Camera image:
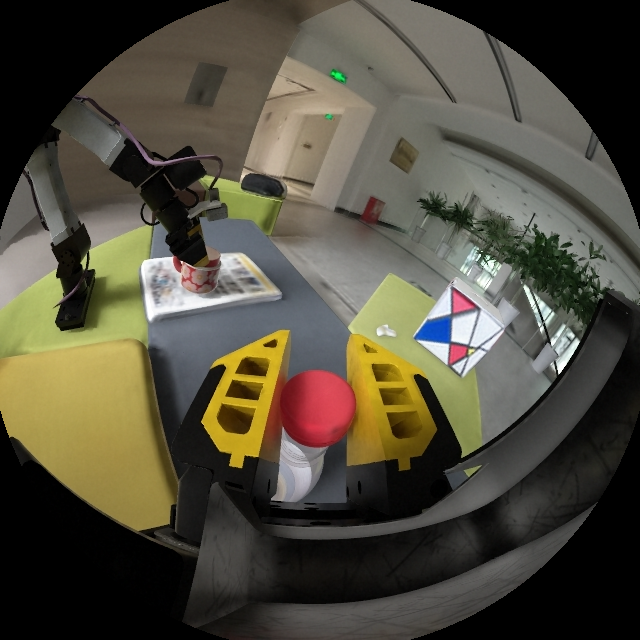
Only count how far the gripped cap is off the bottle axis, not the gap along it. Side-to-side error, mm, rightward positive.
-2.7 mm
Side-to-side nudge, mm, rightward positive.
2.7 mm
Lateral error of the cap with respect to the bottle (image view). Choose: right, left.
Left
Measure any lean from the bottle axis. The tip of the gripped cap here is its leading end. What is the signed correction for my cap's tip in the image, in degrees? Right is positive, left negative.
-15°
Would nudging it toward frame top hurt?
No
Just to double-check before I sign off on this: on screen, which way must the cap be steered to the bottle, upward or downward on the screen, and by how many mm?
Upward, 2.2 mm
